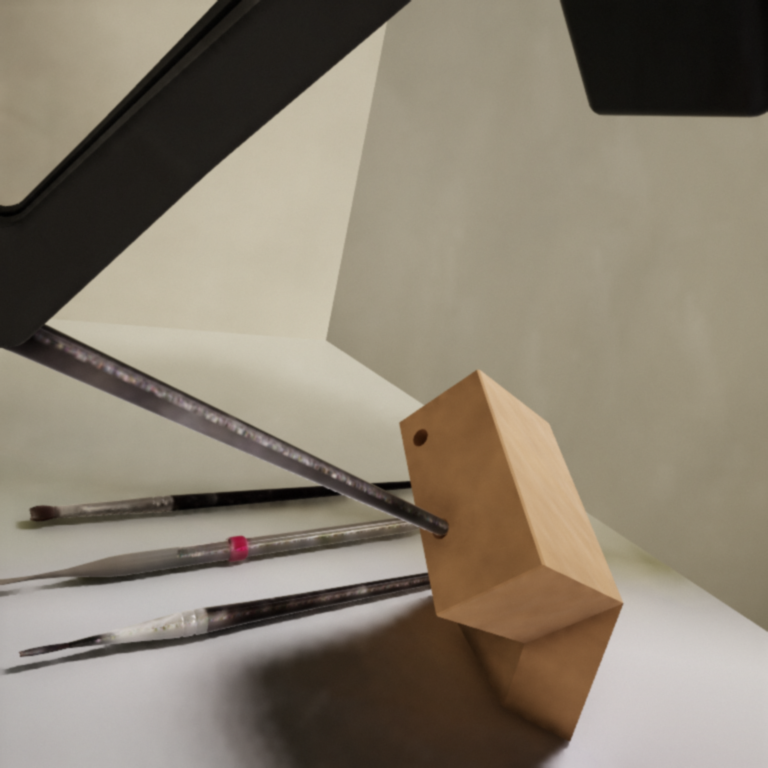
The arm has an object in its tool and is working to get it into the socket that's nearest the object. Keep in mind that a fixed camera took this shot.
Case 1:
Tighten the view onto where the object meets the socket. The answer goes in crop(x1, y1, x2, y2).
crop(350, 440, 540, 630)
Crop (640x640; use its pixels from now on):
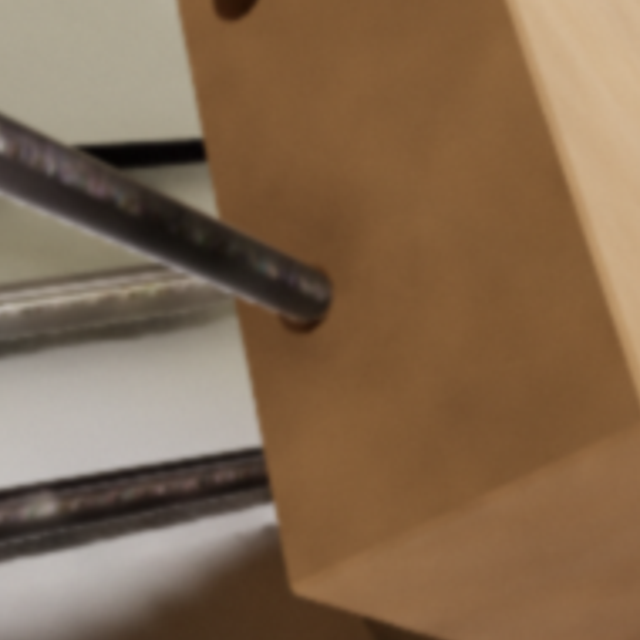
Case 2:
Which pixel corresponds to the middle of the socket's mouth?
(304, 298)
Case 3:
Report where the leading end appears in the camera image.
(321, 301)
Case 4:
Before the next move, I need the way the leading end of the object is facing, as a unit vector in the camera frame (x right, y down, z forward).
[0.66, 0.43, 0.62]
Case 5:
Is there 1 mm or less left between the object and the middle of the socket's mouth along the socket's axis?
No
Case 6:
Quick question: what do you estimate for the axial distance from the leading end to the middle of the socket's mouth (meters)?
0.0060 m
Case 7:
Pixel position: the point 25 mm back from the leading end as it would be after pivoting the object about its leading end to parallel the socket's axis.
(69, 185)
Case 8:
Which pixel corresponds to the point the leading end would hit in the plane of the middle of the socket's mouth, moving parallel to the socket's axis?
(373, 325)
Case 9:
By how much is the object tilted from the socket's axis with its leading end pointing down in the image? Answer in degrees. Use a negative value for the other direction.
0
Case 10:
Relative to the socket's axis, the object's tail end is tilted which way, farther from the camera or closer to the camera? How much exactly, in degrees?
Closer, 1 degree
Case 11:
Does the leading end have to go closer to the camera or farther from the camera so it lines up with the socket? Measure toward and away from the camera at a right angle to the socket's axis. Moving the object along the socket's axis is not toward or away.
Farther
